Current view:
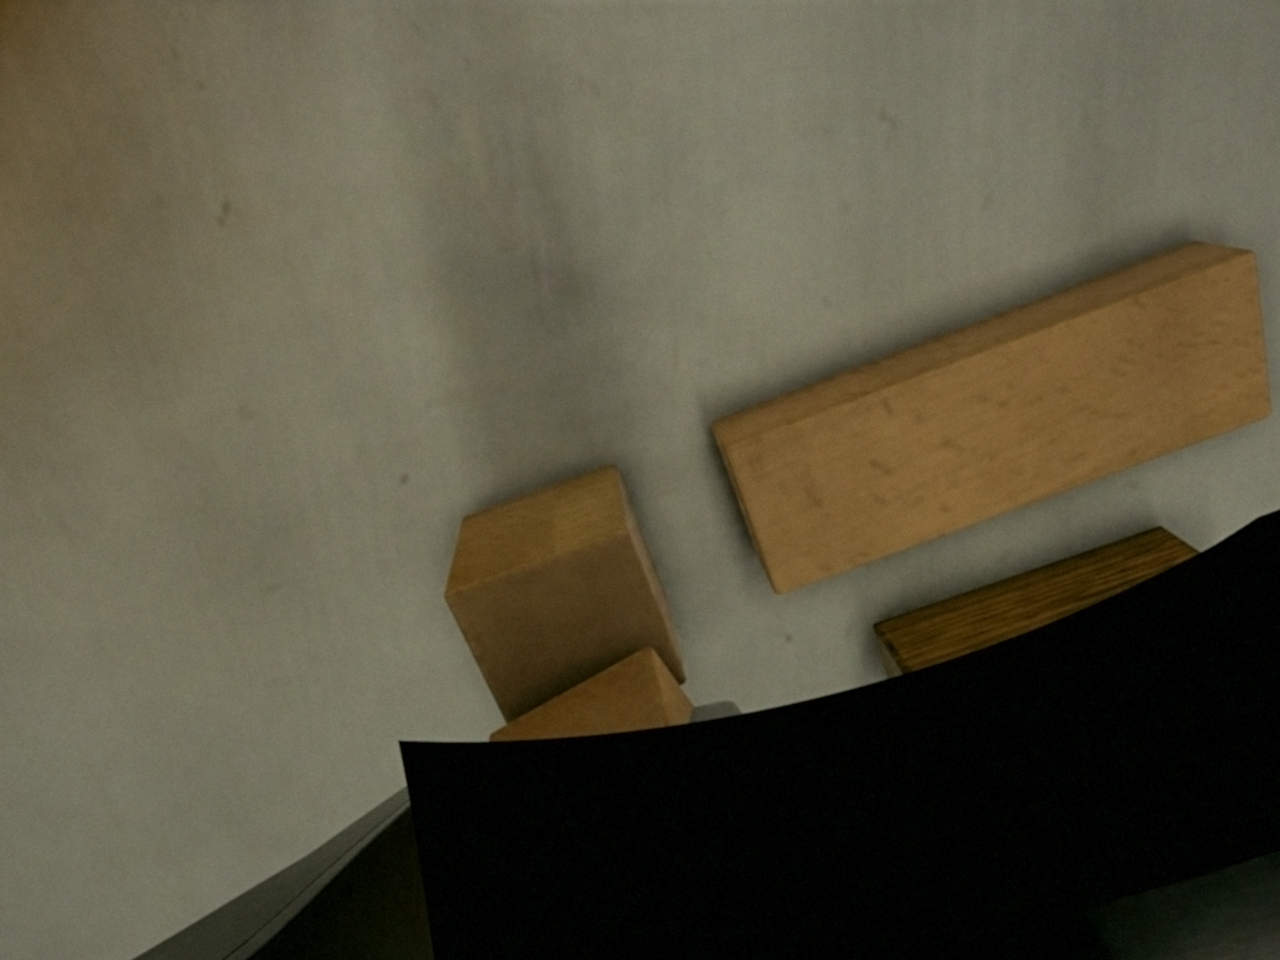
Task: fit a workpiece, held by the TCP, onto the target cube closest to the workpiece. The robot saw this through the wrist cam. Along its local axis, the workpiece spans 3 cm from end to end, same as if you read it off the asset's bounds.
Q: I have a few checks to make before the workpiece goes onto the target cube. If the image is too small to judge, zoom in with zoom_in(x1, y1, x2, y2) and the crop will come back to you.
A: zoom_in(370, 390, 940, 960)
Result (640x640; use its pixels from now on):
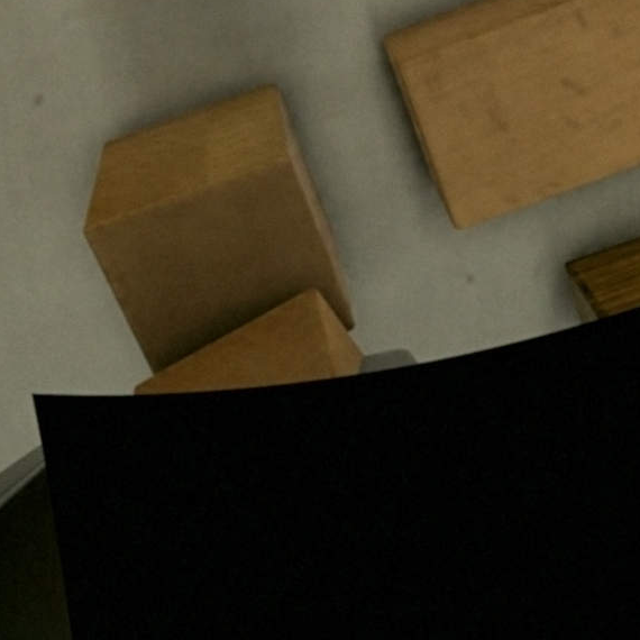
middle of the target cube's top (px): (223, 282)
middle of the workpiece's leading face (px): (276, 404)
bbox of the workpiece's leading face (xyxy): [130, 282, 413, 514]
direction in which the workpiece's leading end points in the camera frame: [-0.11, -0.40, 0.91]
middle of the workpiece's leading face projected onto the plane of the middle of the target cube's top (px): (275, 391)
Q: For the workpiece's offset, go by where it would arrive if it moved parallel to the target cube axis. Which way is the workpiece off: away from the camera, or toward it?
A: away
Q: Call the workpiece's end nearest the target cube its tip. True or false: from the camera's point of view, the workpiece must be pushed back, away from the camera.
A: False
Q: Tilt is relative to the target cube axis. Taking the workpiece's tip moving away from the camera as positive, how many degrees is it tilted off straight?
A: -3°
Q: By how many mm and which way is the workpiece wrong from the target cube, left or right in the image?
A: 6.4 mm right
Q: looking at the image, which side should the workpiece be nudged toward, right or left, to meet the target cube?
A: left
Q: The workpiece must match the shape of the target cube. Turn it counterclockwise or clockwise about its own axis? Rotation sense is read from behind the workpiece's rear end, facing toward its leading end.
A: clockwise
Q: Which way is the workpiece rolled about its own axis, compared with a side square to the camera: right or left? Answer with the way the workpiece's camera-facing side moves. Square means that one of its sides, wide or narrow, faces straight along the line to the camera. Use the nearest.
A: left
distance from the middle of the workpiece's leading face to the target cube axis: 19.9 mm
